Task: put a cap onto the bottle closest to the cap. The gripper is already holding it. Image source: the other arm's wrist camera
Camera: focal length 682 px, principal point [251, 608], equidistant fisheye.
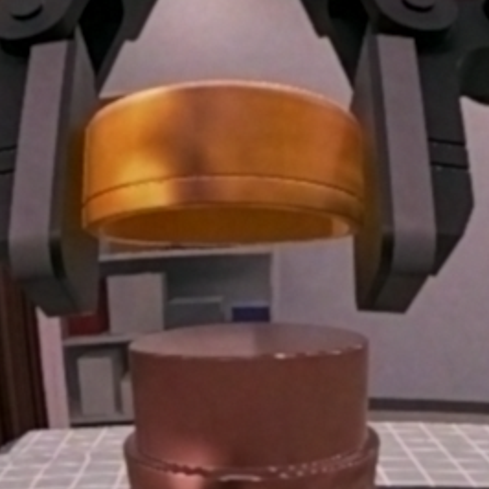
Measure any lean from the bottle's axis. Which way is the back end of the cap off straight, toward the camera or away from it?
Away from the camera, by 8°.
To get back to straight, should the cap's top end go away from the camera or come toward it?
Toward
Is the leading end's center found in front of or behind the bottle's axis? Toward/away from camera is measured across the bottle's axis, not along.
Behind
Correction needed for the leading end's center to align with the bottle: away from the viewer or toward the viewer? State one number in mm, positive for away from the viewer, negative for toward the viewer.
-3.0
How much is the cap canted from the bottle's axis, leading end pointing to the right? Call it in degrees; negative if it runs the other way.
-1
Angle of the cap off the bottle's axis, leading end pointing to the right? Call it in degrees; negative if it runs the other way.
-1
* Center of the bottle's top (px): [248, 335]
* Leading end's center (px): [223, 228]
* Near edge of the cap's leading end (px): [220, 203]
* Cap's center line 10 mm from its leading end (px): [223, 163]
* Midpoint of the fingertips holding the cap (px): [222, 250]
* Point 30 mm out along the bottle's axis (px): [245, 130]
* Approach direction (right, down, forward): [0.01, 0.86, 0.51]
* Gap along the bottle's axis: 15.7 mm
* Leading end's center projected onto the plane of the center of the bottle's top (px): [226, 333]
